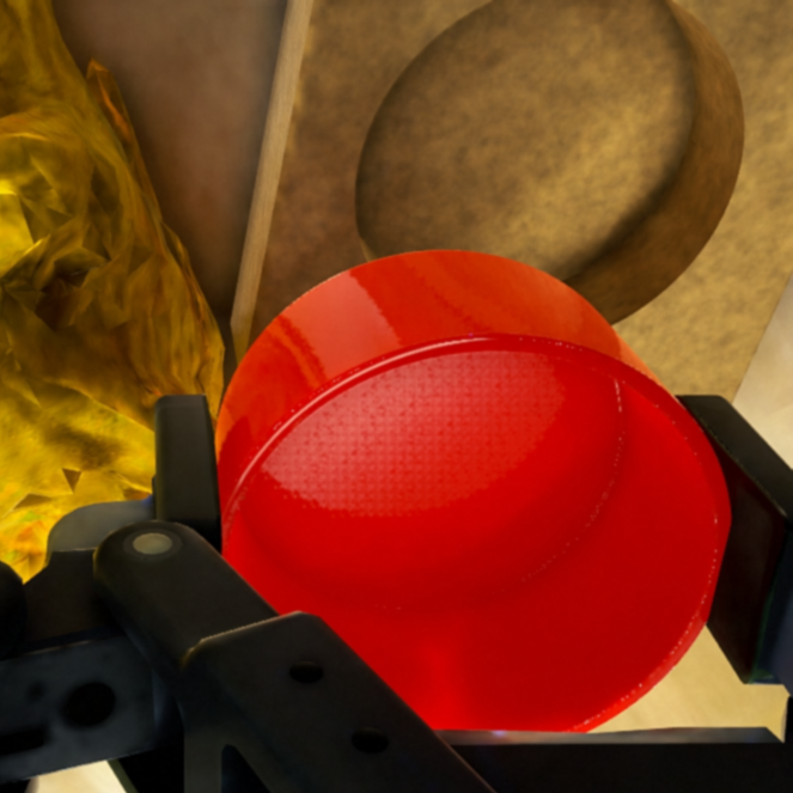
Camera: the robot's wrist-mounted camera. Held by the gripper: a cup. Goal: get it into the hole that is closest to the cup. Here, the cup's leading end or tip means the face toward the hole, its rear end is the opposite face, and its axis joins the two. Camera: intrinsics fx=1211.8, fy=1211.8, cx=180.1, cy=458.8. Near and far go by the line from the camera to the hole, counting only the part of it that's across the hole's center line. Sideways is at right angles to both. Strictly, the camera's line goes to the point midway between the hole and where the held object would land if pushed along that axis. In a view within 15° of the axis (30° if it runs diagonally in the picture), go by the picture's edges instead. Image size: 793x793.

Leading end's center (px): [422, 444]
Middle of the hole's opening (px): [547, 181]
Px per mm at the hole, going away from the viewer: 5.5
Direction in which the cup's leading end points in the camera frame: [0.01, -0.48, 0.88]
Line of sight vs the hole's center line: 29°
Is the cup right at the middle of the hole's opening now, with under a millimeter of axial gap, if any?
No
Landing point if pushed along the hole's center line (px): [374, 317]
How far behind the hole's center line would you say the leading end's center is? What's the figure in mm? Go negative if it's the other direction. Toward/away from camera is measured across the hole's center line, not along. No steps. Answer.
6
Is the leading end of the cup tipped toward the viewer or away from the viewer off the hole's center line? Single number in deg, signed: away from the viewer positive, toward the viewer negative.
7
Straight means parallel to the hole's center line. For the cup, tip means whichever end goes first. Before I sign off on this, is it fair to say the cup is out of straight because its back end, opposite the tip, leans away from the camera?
No
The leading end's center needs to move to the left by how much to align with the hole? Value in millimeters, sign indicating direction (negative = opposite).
-35
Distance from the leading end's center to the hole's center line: 35 mm
